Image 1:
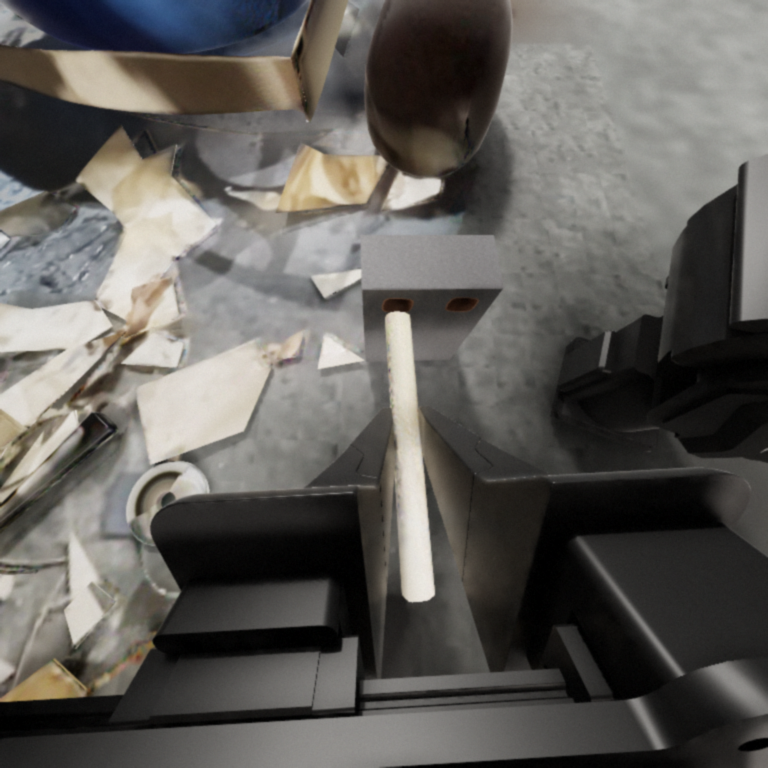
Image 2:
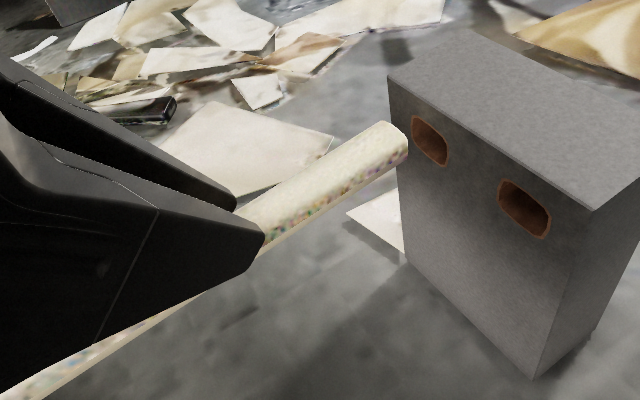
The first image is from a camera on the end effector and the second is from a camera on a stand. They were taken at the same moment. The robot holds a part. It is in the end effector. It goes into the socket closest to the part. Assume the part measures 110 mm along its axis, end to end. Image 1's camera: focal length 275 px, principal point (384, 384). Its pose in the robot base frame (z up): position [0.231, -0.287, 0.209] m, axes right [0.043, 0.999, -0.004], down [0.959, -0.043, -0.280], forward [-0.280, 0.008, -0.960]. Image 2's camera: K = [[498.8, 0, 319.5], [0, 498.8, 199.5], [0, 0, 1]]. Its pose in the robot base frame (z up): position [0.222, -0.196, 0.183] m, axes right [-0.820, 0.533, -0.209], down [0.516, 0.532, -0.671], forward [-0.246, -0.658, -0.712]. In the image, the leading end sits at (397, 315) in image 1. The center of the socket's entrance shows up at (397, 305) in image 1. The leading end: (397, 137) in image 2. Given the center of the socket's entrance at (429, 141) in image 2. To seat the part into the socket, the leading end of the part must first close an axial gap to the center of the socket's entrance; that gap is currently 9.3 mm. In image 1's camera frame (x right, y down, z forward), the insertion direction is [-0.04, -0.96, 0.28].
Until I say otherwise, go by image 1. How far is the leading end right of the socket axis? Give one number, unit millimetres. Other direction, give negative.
-0.5
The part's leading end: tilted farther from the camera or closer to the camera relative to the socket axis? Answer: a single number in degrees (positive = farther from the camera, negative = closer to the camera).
0
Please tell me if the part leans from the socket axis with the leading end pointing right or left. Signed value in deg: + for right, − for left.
-1
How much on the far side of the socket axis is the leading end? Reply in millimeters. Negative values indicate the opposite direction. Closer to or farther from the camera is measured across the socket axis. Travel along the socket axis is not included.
-6.8
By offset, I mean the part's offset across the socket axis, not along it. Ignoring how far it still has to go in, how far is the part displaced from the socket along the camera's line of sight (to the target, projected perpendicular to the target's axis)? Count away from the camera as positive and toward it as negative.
-6.8 mm
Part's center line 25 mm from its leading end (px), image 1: (400, 366)
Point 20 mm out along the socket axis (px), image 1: (400, 343)
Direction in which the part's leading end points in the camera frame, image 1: [-0.05, -0.96, 0.27]
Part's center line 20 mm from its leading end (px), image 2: (335, 176)
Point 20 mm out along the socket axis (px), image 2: (370, 178)
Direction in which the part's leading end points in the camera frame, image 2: [0.81, -0.53, 0.25]
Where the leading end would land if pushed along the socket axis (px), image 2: (425, 120)
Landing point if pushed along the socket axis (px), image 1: (395, 297)
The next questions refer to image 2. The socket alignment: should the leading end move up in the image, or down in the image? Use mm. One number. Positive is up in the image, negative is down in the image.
-5.4
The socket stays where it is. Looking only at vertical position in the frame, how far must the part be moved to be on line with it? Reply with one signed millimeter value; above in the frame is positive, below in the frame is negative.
-5.4 mm
